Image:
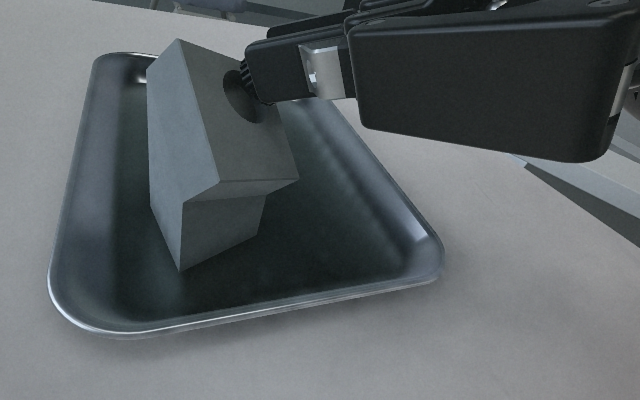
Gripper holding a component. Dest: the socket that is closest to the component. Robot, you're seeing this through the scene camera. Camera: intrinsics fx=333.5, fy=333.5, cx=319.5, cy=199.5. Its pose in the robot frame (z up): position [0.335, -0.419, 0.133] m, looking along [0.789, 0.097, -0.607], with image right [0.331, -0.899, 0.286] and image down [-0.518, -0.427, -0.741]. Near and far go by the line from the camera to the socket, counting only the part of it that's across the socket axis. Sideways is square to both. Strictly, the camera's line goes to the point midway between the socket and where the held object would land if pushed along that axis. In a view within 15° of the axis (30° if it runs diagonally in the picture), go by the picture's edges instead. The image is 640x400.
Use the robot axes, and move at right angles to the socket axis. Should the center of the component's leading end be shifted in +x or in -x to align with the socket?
-x
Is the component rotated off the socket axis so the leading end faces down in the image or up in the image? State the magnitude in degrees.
Up, 2°
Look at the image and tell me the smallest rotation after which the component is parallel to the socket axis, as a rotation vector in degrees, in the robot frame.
[-2, -1, -1]
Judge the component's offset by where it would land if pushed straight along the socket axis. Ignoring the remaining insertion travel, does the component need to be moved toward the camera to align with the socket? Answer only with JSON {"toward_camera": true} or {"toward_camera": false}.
{"toward_camera": true}
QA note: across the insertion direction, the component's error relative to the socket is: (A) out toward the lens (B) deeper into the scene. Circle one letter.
B
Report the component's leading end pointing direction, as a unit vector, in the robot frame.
[-0.03, 0.64, -0.77]
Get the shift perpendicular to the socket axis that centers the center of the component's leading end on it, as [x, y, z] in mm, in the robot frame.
[-8.8, -1.9, -1.5]
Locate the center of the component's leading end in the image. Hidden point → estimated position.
(258, 82)
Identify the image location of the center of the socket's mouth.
(246, 96)
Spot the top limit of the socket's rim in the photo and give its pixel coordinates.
(228, 71)
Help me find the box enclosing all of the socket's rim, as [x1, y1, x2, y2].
[223, 69, 267, 123]
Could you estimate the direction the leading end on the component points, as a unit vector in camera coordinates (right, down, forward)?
[-0.81, 0.31, 0.50]
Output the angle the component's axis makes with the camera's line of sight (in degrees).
60°
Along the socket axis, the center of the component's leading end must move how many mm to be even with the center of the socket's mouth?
3 mm
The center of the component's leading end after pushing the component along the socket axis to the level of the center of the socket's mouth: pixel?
(253, 86)
